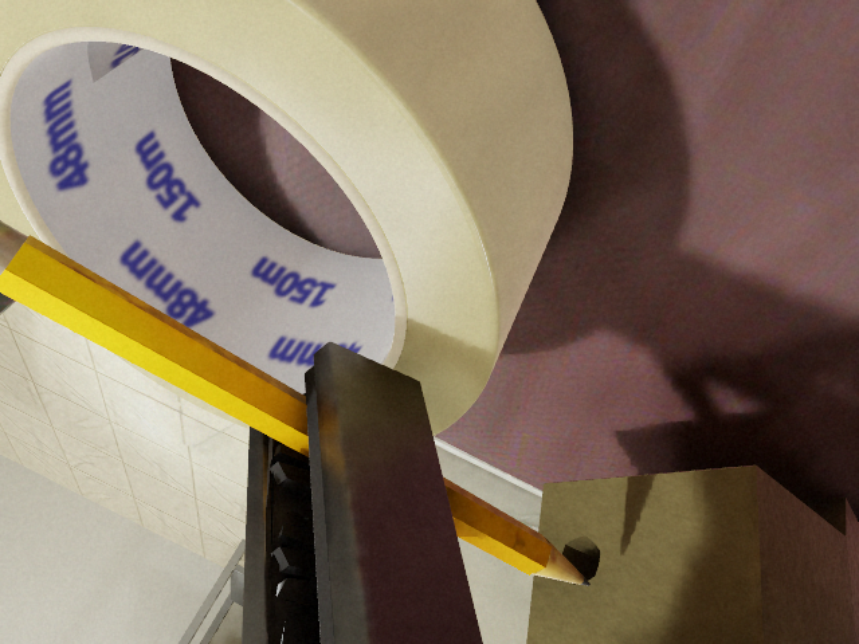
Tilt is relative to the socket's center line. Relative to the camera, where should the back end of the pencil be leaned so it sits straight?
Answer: Toward the camera
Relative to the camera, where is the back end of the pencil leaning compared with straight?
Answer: Away from the camera
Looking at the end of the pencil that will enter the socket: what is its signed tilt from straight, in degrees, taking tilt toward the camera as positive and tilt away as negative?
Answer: 4.9°
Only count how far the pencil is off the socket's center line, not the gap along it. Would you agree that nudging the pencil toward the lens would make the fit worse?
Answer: Yes
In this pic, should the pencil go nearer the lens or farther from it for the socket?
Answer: Farther
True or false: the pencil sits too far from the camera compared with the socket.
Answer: False
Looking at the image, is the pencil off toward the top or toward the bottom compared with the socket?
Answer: It's off toward the bottom of the image.
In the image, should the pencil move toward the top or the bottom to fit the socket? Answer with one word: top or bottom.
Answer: top
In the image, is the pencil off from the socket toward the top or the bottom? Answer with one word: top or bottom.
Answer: bottom
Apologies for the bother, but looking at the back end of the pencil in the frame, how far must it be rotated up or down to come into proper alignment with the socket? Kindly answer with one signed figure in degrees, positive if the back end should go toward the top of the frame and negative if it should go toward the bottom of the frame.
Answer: -3.7°
